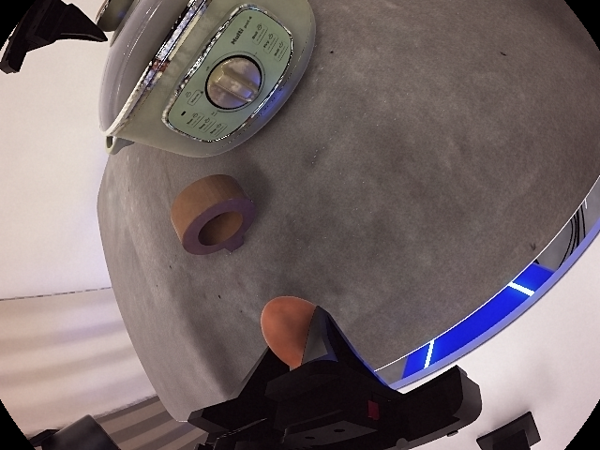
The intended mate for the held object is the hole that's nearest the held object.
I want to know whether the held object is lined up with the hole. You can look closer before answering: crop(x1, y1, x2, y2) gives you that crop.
crop(90, 170, 330, 410)
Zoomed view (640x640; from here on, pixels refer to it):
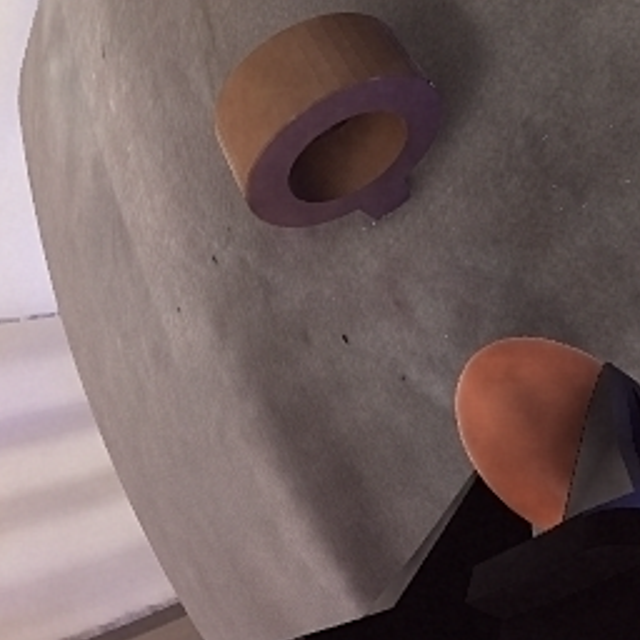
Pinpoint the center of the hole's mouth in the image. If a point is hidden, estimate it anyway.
(349, 159)
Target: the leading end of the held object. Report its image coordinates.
(474, 355)
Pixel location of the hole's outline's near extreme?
(330, 126)
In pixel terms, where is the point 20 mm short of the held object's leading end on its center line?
(531, 410)
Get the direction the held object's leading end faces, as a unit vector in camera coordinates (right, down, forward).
[-0.72, -0.62, 0.30]
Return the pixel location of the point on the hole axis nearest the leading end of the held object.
(482, 364)
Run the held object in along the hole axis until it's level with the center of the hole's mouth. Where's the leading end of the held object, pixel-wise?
(331, 131)
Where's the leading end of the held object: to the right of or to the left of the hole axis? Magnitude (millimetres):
0 mm
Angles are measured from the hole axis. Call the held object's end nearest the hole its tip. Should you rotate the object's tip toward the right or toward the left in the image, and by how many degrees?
Toward the right, 10°
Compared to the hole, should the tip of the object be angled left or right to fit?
Right.
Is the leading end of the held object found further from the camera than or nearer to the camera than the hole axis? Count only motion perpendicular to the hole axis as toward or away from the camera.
Nearer
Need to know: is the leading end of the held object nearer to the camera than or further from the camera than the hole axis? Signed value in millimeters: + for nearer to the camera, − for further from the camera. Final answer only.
+20
